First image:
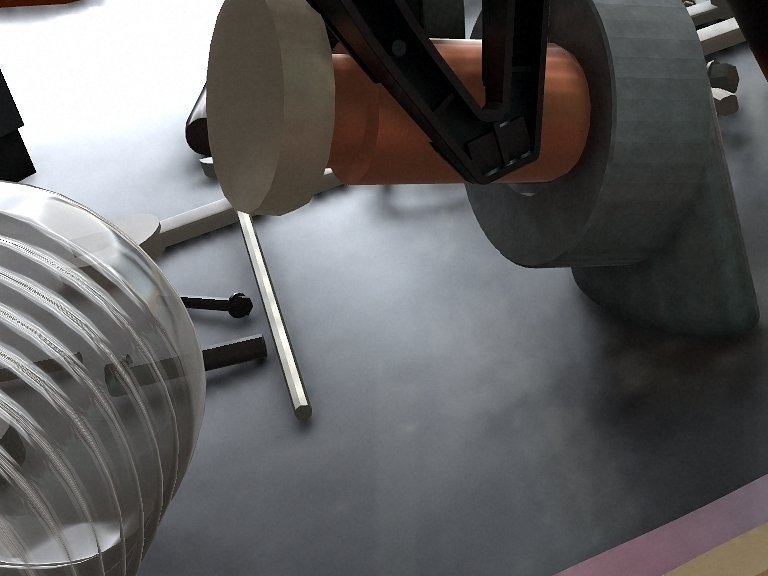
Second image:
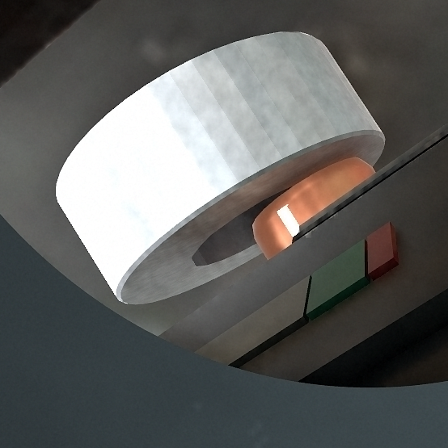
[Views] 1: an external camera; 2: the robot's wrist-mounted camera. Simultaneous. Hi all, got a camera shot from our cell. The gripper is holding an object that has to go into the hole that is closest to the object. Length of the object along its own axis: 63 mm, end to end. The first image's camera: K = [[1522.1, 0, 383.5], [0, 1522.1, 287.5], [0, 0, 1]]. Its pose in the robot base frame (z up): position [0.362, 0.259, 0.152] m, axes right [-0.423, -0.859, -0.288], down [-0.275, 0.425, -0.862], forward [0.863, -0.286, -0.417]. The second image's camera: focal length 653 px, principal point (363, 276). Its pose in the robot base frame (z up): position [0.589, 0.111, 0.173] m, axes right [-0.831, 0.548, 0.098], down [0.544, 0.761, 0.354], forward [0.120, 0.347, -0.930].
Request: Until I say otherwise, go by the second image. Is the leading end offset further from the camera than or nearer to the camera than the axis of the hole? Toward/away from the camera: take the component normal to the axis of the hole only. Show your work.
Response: The second image: leading end at (307, 194), hole at (259, 224)
The first image: leading end at (555, 112), hole at (527, 116)
Let g be the gap along the axis, d the offset away from the second image's camera, and s the offset to the right in the second image
s ≈ 10.9 mm
In the second image it looks -0.1 mm out along the axis: 0.98 g + 0.21 d - 0.01 s = -0.1
In the first image it looks -0.9 mm across the axis (down is positive): 0.94 d + 0.33 s = -0.9
Solving: g = 1.0 mm, d = -4.8 mm
Final answer: Nearer
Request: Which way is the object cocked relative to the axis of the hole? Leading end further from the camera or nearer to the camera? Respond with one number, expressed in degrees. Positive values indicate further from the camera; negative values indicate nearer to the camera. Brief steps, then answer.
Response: If it were straight, the object would be seen about 78° from end-on
It's seen about 78° from end-on
Its back end leans 78 - 78 = 0°
Final answer: 0
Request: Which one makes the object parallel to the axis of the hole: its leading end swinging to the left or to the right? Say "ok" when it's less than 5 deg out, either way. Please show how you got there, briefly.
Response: Leading end at (307, 194)
10 mm back along its center line: (335, 238)
If it were straight, that would be at (335, 238)
The difference has a component of 0.2 px to the left
At about 5.32 px/mm, that's 0.2 / 5.32 = 0.0 mm
Its back end leans asin(0.0 / 10) = 0° that way
Final answer: ok
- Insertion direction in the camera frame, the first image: [0.90, -0.04, 0.43]
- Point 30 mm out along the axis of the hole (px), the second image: (342, 354)
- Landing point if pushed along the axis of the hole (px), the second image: (304, 189)
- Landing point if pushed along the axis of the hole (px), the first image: (560, 112)
